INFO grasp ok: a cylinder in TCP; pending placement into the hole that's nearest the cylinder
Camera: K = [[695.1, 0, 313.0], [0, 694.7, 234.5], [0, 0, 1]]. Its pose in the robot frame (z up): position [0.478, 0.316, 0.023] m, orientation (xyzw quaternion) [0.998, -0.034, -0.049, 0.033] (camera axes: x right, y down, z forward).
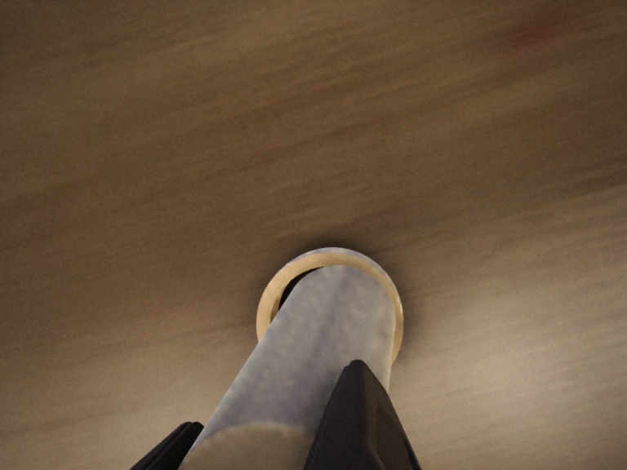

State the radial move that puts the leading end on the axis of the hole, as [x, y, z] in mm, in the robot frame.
[-3.5, -3.0, 0.0]
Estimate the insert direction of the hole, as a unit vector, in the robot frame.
[0.00, 0.00, -1.00]
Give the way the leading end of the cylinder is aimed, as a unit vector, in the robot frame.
[0.06, 0.13, -0.99]
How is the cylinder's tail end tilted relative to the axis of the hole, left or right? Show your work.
Leading end at [339, 318]
50 mm back along its center line: [313, 399]
If it were straight, that would be at [324, 366]
The difference has a component of 11.9 px left
At about 5.12 px/mm, that's 11.9 / 5.12 = 2.3 mm
Its tail end leans asin(2.3 / 50) = 3° that way, so its leading end points right
So: left
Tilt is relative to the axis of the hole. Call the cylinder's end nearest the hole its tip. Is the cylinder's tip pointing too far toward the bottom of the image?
No
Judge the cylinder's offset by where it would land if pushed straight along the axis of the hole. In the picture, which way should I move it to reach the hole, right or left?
left
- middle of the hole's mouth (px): [328, 325]
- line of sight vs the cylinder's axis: 20°
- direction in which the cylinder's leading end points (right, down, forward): [0.14, -0.20, 0.97]
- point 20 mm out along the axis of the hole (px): [322, 342]
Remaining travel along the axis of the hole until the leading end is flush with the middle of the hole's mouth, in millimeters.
Can't tell exactly from nearly end-on: roughly 0 to 15 mm. A look from the side would help.
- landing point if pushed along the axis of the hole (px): [341, 314]
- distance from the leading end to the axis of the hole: 4.6 mm
